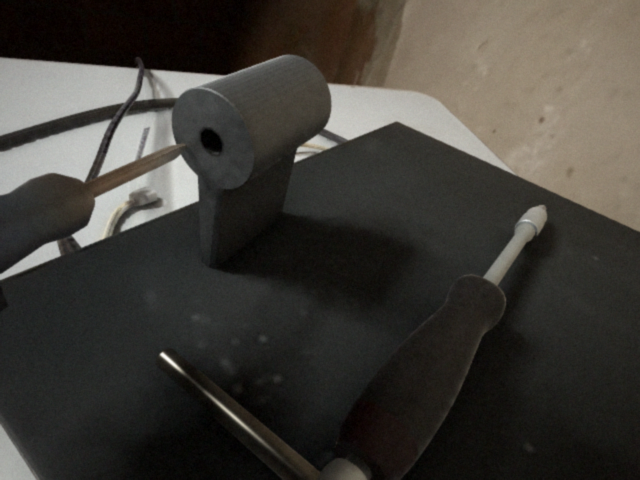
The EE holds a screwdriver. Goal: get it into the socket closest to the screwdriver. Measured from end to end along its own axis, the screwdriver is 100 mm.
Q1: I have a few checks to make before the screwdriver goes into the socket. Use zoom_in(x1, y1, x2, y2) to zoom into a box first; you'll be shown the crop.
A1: zoom_in(110, 100, 250, 240)
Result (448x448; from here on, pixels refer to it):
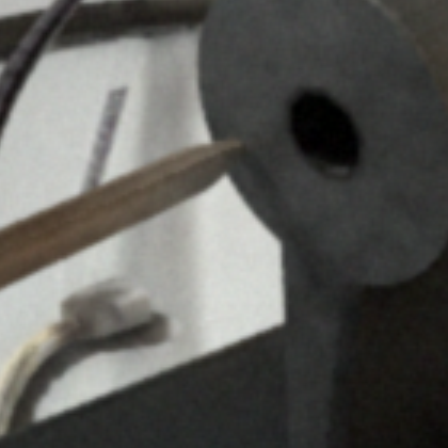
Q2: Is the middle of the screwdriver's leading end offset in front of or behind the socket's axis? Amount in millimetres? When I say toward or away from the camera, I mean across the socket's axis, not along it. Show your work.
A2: Leading end at (241, 147), socket at (324, 134)
Gap along the axis ≈ 0.1 mm
Pushed straight in, it lands at (242, 147)
Its miss has a component of 77.9 px away from the viewer
Scale that way ≈ 7.25 px/mm
Offset = 77.9 / 7.25 = 10.7 mm
=> 10.7 mm behind
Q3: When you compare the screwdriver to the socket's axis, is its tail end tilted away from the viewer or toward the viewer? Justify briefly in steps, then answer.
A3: If it were straight, the screwdriver would be seen about 51° from end-on
It's seen about 46° from end-on
Its tail end leans 51 - 46 = 5° toward the viewer, so its leading end points away from the viewer
=> toward
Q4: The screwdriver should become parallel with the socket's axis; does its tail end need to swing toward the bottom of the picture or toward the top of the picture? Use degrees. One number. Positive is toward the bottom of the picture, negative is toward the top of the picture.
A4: 1
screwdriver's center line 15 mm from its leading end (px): (123, 203)
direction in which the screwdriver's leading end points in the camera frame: [0.42, -0.48, 0.77]
